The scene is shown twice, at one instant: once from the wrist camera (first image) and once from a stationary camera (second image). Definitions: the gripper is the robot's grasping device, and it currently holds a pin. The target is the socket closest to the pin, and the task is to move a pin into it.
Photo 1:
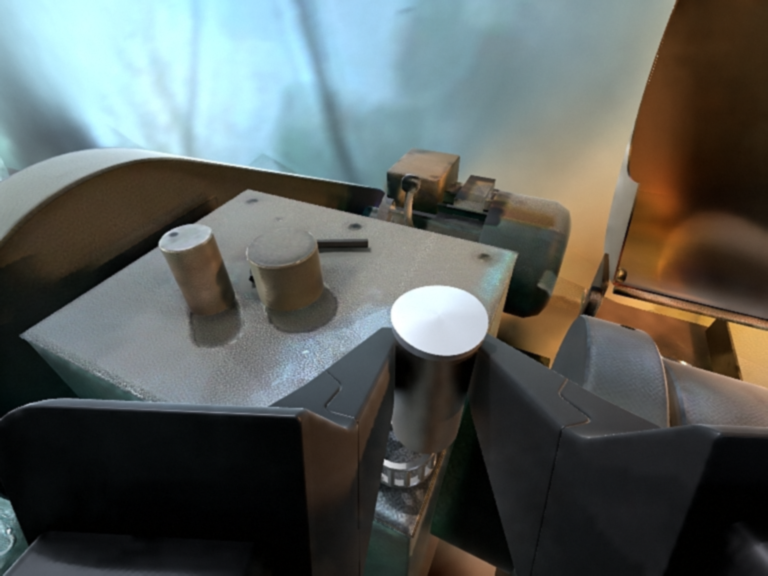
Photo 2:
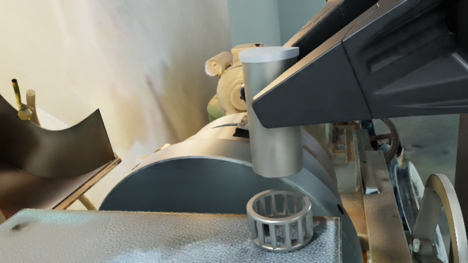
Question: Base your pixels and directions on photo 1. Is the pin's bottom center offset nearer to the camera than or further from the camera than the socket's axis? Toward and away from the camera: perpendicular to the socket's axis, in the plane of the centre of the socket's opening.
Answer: nearer
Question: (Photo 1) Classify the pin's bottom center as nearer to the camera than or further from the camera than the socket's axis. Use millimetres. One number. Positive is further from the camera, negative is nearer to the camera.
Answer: -2.5
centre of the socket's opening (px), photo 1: [400, 432]
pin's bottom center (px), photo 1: [424, 422]
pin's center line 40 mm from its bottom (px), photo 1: [436, 332]
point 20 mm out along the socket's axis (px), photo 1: [401, 397]
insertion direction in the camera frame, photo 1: [0.02, 0.76, 0.65]
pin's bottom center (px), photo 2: [278, 167]
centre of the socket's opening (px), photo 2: [278, 203]
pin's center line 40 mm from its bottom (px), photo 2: [269, 65]
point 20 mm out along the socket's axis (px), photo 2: [273, 155]
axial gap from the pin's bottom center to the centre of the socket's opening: 11.5 mm
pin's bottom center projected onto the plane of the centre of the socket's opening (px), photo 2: [280, 193]
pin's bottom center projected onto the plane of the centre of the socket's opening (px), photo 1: [423, 441]
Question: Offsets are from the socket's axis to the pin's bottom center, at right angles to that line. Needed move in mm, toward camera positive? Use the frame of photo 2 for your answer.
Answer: 7.6 mm
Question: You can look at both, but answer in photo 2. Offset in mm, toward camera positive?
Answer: -7.6 mm
